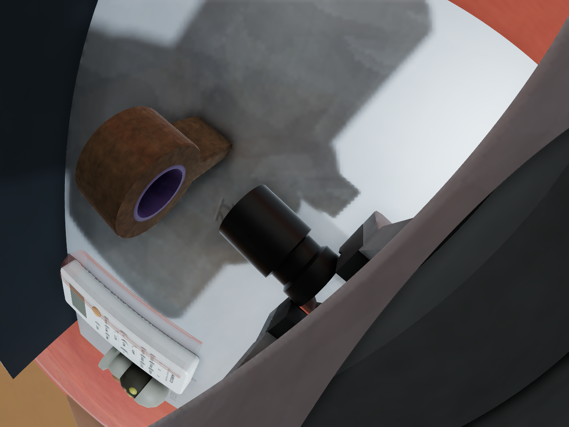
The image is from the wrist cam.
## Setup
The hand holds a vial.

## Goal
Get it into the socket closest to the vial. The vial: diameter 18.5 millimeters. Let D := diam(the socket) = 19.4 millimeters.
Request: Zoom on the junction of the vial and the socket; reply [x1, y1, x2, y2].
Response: [30, 60, 380, 410]
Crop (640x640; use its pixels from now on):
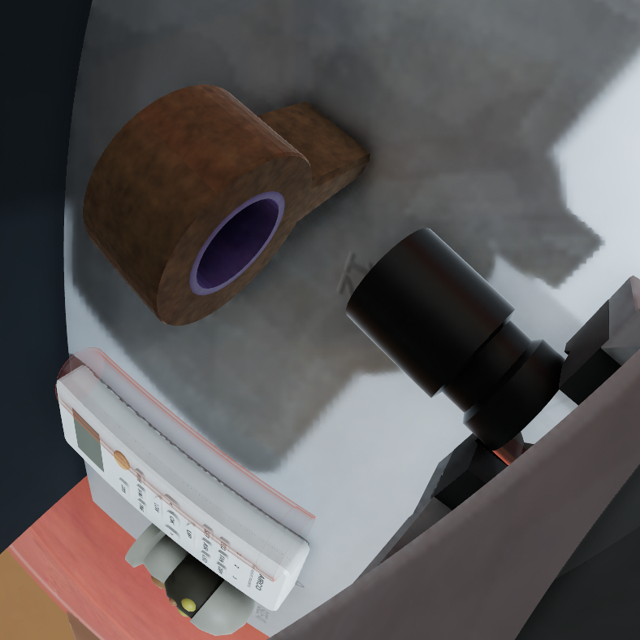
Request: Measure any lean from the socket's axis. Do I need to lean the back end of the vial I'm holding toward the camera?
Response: No.
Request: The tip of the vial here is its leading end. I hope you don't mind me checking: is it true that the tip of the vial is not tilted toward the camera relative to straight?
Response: Yes
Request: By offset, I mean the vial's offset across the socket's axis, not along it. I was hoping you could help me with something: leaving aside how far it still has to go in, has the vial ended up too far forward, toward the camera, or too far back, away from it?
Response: forward
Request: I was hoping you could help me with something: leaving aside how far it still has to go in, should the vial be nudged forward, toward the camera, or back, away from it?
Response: back
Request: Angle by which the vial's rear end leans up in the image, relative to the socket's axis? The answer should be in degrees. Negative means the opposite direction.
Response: -4.1
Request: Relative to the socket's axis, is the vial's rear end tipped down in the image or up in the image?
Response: Down
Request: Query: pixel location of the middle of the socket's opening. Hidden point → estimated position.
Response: [238, 244]
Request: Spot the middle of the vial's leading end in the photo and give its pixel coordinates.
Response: [389, 273]
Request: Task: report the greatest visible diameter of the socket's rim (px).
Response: 114
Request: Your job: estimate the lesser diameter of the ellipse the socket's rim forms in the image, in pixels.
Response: 43
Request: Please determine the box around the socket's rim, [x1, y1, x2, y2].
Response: [196, 199, 278, 288]
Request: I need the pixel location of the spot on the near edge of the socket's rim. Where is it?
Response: [218, 231]
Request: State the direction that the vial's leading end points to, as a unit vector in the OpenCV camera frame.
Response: [-0.73, -0.68, 0.12]
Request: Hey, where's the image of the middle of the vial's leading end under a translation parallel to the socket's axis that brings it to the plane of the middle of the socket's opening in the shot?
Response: [282, 180]
